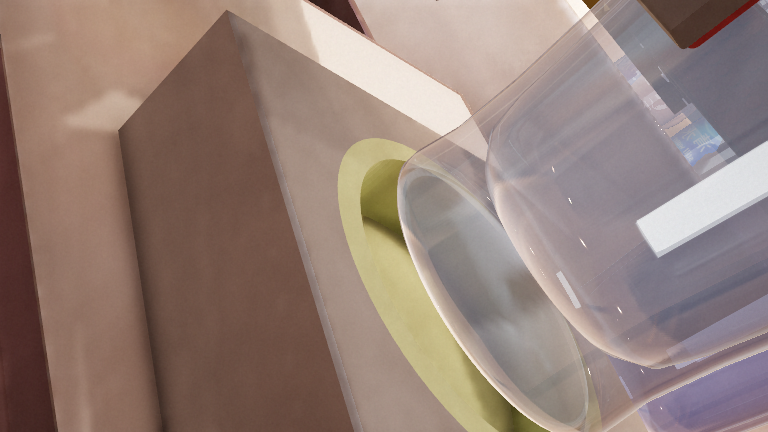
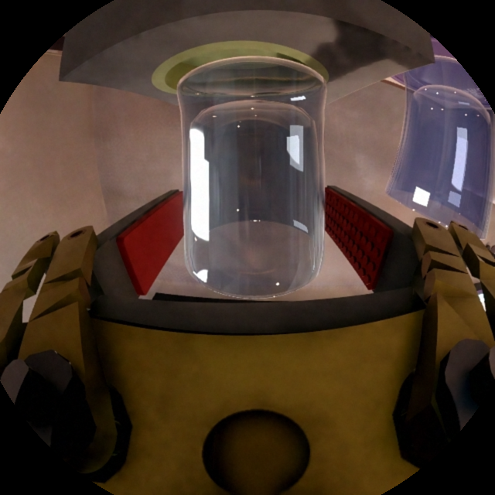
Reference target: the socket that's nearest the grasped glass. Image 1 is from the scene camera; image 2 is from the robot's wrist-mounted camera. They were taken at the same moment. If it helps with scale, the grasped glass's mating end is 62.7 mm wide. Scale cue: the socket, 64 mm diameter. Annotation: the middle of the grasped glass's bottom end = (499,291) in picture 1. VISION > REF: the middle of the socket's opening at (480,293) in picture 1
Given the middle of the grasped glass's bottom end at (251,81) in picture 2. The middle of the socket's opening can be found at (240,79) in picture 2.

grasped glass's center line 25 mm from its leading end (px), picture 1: (608,220)
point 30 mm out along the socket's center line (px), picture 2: (240,141)
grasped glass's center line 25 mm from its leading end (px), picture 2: (253,133)
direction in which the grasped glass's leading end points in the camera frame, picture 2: [-0.02, -0.85, -0.52]
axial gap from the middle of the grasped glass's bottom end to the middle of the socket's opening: 2 mm
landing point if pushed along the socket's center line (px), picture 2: (251,78)
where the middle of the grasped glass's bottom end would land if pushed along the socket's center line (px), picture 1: (493,296)
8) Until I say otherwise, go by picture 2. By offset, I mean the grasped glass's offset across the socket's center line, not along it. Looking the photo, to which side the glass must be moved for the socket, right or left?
Left
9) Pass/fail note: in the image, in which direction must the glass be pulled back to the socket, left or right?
Left
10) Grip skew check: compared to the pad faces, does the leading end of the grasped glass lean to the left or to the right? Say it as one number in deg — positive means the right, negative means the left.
1
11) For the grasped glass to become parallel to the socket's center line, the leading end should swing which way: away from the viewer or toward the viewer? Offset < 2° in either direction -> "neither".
neither
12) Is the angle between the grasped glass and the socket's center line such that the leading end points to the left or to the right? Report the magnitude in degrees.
left, 1°
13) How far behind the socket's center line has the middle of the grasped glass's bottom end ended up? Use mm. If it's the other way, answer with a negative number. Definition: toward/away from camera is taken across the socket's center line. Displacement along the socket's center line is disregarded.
-1
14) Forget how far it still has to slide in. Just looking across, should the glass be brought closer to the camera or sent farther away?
farther away
